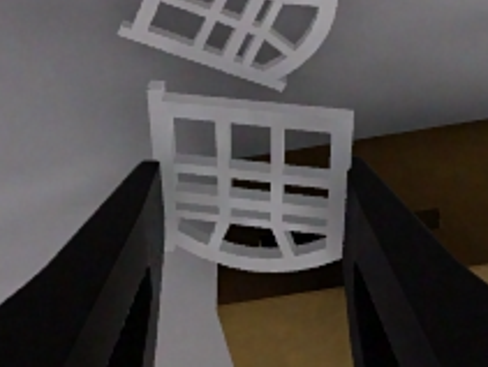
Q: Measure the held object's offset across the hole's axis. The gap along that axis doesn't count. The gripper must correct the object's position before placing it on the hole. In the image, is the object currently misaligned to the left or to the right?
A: To the left
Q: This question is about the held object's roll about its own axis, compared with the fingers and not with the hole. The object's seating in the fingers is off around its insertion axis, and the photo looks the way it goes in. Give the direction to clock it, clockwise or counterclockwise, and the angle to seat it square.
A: counterclockwise, 10°
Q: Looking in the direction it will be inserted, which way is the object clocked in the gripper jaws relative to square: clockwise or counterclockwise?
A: Clockwise
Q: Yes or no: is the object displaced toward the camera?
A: Yes
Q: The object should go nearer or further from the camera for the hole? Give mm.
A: Further, 4.4 mm.
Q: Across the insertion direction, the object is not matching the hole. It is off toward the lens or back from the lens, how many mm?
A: Toward the lens, 4.4 mm.
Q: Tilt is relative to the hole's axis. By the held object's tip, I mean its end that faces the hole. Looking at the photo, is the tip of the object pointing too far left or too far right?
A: It's pointing too far left.
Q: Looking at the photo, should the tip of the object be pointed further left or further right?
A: It should be pointed further right.
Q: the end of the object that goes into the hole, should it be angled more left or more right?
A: right
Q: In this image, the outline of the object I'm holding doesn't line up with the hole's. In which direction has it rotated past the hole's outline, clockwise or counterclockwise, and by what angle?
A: Clockwise, 11°.
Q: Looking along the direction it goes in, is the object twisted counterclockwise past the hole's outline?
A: No.
